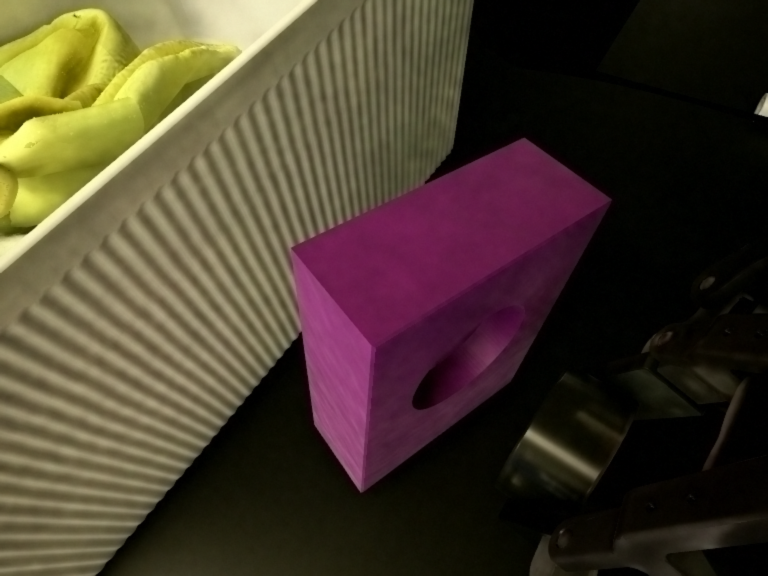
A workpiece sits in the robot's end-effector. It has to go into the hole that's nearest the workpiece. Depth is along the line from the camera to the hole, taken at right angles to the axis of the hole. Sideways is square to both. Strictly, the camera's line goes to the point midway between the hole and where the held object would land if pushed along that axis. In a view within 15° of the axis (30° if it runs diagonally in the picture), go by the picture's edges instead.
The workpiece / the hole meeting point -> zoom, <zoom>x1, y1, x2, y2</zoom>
<zoom>370, 280, 640, 550</zoom>
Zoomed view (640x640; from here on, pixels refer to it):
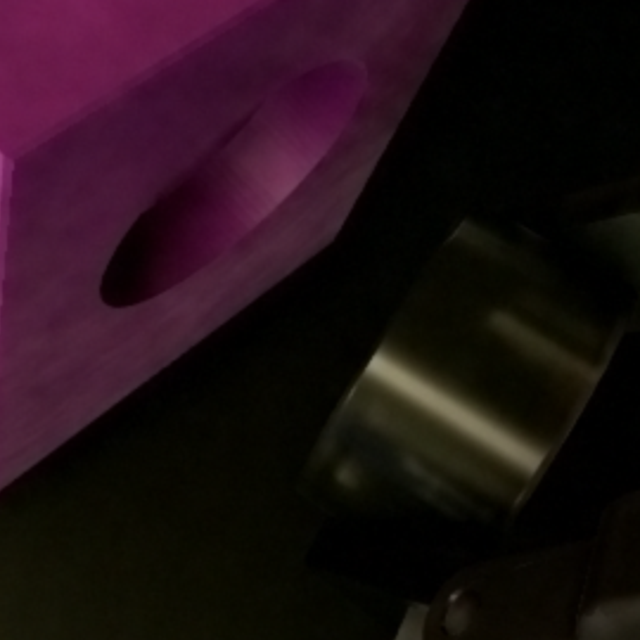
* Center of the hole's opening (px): (237, 187)
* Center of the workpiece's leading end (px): (385, 343)
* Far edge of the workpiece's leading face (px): (390, 350)
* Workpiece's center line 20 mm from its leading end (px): (522, 433)
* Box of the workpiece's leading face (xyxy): [293, 198, 473, 488]
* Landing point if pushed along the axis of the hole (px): (239, 187)
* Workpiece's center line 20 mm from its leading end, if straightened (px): (498, 462)

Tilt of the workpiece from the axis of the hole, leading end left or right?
Left
